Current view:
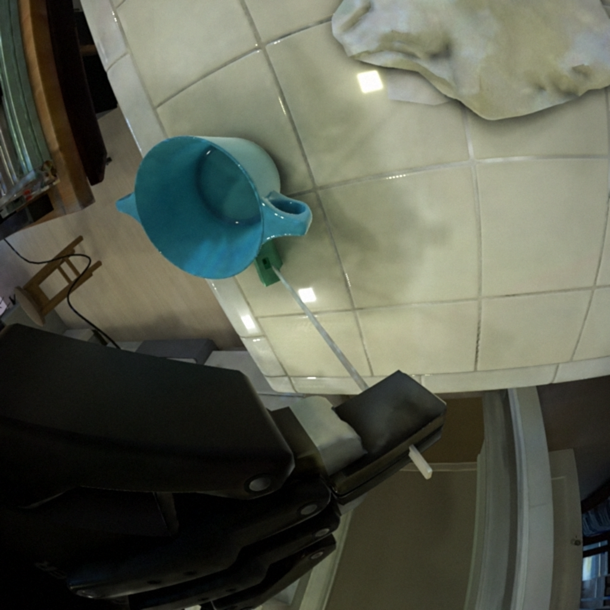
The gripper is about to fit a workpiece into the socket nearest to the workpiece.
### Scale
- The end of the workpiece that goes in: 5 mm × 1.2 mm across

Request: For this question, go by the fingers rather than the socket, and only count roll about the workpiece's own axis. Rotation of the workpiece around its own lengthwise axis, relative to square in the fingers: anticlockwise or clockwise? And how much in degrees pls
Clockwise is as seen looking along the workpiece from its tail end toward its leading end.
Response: Unclear from this view: somewhere between 14 degrees clockwise and 22 degrees anticlockwise. I'd look again from closer, or from another side.
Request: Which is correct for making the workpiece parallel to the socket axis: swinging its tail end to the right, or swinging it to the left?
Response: right
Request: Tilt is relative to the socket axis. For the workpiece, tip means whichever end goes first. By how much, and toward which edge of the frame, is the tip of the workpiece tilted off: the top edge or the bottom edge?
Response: 2° toward the top edge
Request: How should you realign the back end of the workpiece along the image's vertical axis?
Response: Tilt it up
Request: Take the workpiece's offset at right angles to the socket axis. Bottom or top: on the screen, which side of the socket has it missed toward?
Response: bottom
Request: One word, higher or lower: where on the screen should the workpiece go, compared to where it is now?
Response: higher
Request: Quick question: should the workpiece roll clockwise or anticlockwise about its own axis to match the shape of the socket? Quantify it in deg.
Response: Hard to tell from this view: somewhere between 27 degrees clockwise and 9 degrees anticlockwise. A closer look or another angle would help.
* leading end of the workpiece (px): (272, 266)
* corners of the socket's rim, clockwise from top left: (261, 259), (267, 256), (271, 267), (265, 269)
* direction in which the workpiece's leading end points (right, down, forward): [-0.30, -0.39, 0.87]
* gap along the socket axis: 6.2 mm
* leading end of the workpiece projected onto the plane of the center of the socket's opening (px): (270, 264)
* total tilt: 5 degrees
